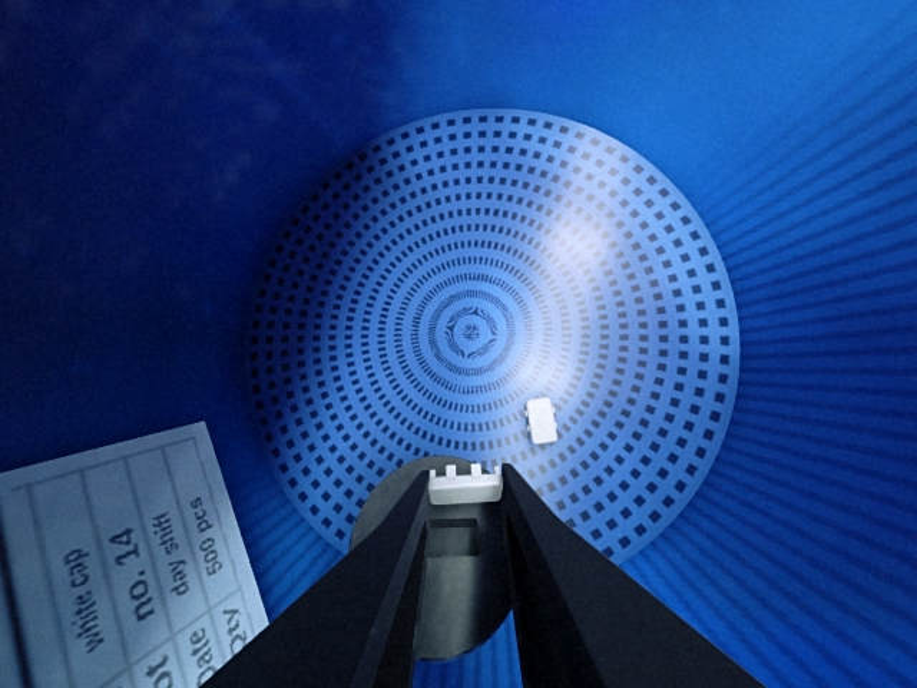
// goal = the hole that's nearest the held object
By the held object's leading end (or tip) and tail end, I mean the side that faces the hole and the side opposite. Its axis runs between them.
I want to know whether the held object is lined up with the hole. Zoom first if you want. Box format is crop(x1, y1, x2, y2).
crop(340, 390, 580, 630)
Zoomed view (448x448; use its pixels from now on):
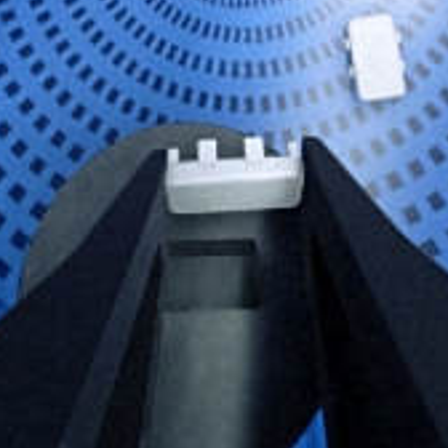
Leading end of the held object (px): (233, 194)
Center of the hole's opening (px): (181, 274)
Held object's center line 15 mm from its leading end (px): (234, 158)
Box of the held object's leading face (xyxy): [176, 176, 292, 215]
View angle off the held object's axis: 22°
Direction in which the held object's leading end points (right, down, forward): [0.01, 0.73, 0.68]
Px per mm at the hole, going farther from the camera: 6.4
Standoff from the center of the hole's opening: 3 mm
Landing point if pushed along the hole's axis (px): (233, 200)
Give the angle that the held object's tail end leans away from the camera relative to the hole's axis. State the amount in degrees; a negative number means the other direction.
1
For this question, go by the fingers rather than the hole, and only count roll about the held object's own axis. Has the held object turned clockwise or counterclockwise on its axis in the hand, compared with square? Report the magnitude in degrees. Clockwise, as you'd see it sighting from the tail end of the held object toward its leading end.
Counterclockwise, 4°
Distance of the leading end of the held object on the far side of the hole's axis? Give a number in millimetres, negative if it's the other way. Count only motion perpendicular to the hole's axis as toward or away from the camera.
12
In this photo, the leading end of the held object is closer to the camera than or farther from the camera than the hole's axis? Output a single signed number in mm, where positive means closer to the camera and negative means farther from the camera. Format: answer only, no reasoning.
-12
